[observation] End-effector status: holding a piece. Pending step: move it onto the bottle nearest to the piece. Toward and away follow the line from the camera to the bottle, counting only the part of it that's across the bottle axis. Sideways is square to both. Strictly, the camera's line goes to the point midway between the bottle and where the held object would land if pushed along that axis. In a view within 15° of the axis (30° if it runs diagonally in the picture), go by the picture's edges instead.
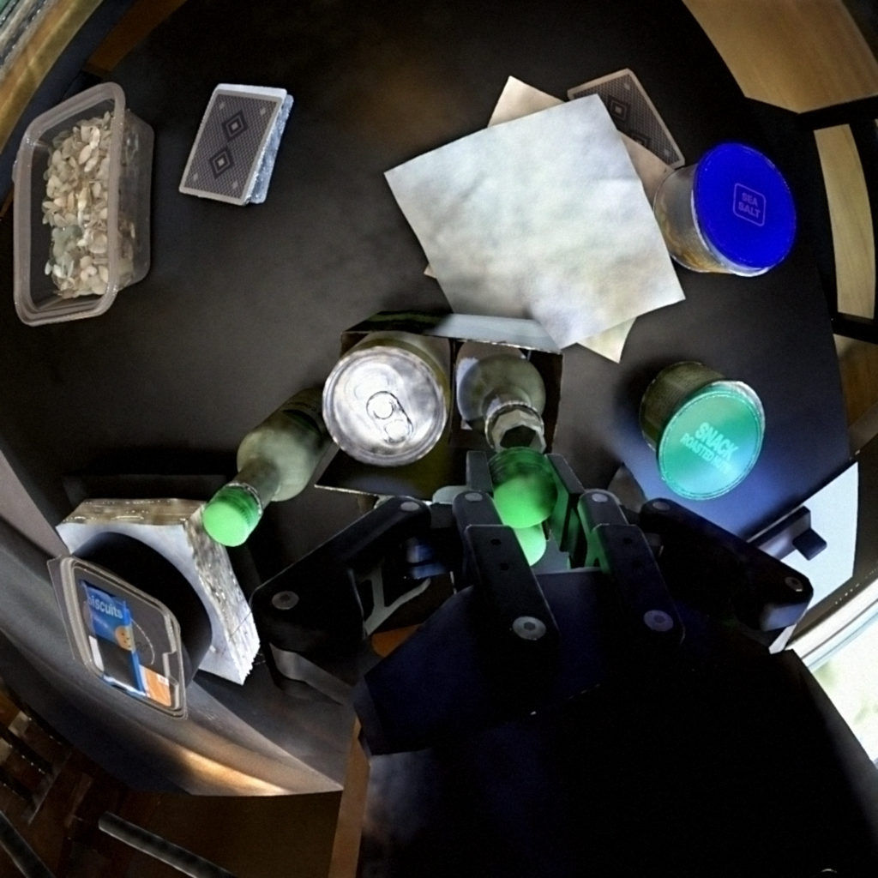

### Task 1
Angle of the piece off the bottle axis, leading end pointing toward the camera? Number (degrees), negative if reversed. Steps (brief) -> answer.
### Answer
If it were straight, the piece would be seen about 27° from end-on
It's seen about 39° from end-on
Its tail end leans 39 - 27 = 12° away from the camera, so its leading end points toward the camera
Answer: 12
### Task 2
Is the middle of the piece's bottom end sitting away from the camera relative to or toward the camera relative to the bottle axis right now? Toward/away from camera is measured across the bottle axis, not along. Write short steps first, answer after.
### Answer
Leading end at [516, 473], bottle at [520, 445]
Gap along the axis ≈ 13.7 mm
Pushed straight on, it lands at [512, 458]
Its miss has a component of 8.7 px away from the camera
Scale that way ≈ 2.29 px/mm
Offset = 8.7 / 2.29 = 3.8 mm
Answer: Away
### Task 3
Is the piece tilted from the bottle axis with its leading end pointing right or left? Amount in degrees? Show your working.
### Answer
Leading end at [516, 473]
10 mm back along its center line: [520, 490]
If it were straight, that would be at [520, 485]
The difference has a component of 2.0 px left
At about 2.83 px/mm, that's 2.0 / 2.83 = 0.7 mm
Its tail end leans asin(0.7 / 10) = 4° that way, so its leading end points right
Answer: Right, 4°
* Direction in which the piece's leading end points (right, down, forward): [0.02, -0.55, 0.84]
